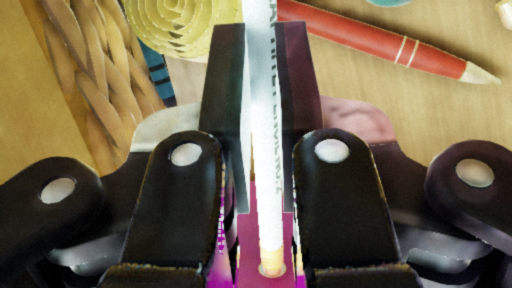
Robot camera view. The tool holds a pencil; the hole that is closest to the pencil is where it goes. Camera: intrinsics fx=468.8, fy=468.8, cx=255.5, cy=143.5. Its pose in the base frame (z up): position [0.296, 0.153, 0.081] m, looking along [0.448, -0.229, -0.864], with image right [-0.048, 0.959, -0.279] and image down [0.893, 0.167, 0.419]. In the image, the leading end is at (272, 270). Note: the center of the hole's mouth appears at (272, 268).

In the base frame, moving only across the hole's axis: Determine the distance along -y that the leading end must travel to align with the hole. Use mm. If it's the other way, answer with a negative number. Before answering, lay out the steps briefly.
Move right ≈ -0.2 mm, along [-0.09, 0.96, -0.27]
Move to the far side ≈ 3.1 mm, along [0.02, -0.27, -0.96]
y: -0.2 × 0.96 + 3.1 × -0.27 = -1.0 mm
Final answer: 1.0
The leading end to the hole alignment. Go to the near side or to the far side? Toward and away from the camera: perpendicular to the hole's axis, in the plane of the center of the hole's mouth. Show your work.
Leading end at (272, 270), hole at (272, 268)
Gap along the axis ≈ 1.7 mm
Pushed straight in, it lands at (273, 273)
Its miss has a component of 5.8 px to the near side
Scale that way ≈ 1.9 px/mm
Offset = 5.8 / 1.9 = 3.1 mm
Final answer: Far side
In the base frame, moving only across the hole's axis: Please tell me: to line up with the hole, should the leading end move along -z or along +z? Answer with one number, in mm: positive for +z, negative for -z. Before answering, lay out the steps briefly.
Move right ≈ -0.2 mm, along [-0.09, 0.96, -0.27]
Move to the far side ≈ 3.1 mm, along [0.02, -0.27, -0.96]
z: -0.2 × -0.27 + 3.1 × -0.96 = -2.9 mm
Final answer: -2.9
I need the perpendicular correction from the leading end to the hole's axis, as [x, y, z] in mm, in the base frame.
[0.1, -1.0, -2.9]
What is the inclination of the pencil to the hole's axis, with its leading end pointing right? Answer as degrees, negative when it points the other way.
1
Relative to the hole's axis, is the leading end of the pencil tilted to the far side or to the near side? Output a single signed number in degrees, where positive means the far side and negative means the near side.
15
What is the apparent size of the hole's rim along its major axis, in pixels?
24 px
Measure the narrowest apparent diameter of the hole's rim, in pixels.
16 px
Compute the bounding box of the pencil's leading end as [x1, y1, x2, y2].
[263, 262, 282, 278]
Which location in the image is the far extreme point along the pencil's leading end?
(272, 262)
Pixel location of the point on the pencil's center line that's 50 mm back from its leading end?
(267, 165)
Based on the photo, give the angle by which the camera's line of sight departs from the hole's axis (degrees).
50°
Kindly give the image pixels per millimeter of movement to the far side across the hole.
1.9
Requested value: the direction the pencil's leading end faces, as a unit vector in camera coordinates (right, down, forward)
[0.05, 0.76, 0.65]
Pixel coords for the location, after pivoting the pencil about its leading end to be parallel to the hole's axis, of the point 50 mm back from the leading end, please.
(269, 140)
